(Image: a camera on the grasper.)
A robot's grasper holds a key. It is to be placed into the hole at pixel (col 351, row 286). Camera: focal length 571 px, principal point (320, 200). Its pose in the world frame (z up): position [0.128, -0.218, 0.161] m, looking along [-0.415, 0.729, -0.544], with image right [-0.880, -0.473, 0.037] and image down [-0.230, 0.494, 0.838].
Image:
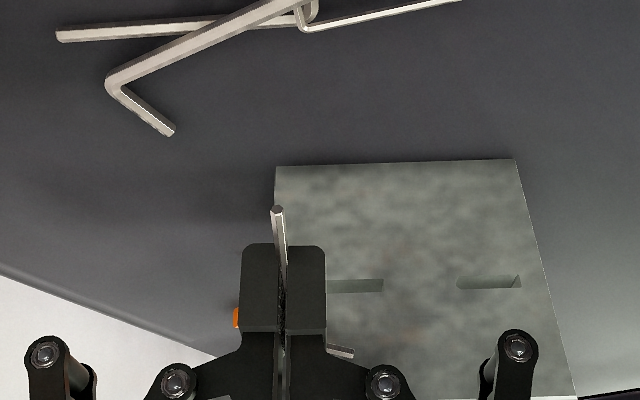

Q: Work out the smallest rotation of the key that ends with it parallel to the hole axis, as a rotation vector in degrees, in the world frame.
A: [-5, -3, 1]
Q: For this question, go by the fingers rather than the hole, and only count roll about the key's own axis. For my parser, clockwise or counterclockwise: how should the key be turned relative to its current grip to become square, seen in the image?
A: counterclockwise
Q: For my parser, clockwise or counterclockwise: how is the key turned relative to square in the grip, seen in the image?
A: clockwise
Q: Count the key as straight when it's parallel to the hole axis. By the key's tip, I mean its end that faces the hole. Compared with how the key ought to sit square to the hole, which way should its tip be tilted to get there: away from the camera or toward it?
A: Away from the camera
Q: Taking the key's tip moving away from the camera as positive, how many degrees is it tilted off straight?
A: -5.2°
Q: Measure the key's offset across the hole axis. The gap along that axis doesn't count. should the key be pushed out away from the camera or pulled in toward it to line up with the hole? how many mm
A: pushed out away from the camera, 21.8 mm
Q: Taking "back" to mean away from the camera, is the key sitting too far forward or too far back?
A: too far forward
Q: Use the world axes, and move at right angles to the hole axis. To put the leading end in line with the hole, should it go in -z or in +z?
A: -z
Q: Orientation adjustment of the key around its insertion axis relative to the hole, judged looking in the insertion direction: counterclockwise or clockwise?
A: counterclockwise
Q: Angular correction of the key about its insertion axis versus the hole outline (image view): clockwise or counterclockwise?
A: counterclockwise
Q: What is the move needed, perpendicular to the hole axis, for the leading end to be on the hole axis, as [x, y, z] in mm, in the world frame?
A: [-8.0, -4.5, -21.2]
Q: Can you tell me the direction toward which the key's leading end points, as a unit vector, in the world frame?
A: [-0.48, 0.87, 0.09]
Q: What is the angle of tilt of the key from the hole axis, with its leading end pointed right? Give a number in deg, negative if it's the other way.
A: -0.4
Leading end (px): (321, 348)
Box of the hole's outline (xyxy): [319, 278, 384, 293]
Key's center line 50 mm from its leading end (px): (319, 235)
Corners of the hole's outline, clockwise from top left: (319, 280), (383, 278), (384, 291), (319, 293)
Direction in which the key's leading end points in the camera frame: [0.01, 0.62, 0.79]
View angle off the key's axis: 23.6 degrees
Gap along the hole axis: 0.0102 m
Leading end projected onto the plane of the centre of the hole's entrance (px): (322, 360)
